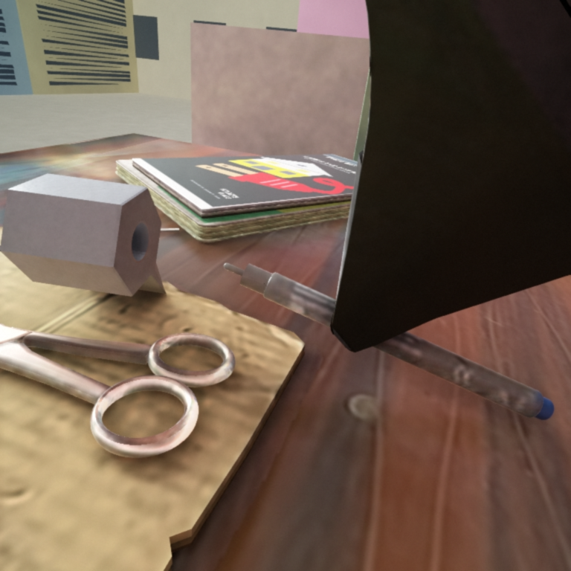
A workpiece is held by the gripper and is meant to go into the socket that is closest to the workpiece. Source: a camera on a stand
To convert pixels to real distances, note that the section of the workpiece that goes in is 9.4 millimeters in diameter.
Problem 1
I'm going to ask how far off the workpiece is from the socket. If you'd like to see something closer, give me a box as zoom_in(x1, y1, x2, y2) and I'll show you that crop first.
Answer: zoom_in(80, 130, 360, 410)
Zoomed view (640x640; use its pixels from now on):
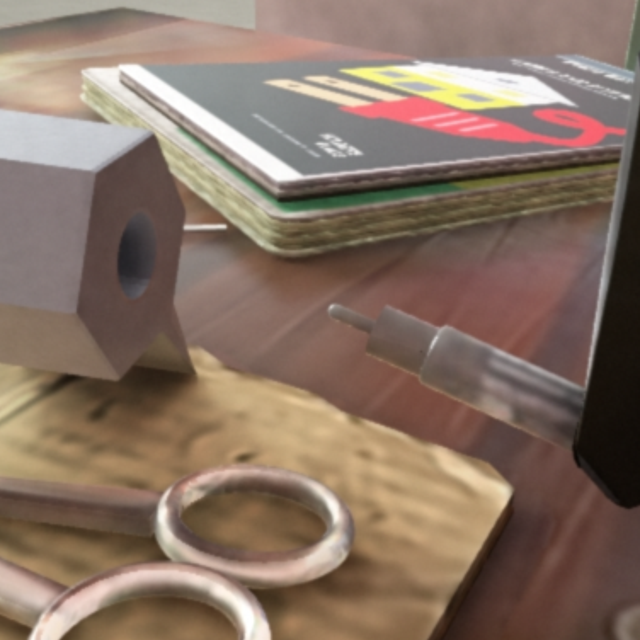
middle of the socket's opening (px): [137, 256]
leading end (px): [329, 308]
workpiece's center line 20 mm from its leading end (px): [451, 364]
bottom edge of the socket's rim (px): [132, 299]
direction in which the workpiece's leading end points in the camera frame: [-0.91, -0.41, 0.06]
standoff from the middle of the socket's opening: 3.04 cm
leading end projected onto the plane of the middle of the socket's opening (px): [130, 280]
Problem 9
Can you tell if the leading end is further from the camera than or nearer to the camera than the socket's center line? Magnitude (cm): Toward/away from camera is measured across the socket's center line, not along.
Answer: 0.15 cm nearer
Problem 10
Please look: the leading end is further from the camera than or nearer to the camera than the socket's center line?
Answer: nearer
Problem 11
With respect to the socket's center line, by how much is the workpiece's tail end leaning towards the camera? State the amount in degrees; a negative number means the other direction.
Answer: 1
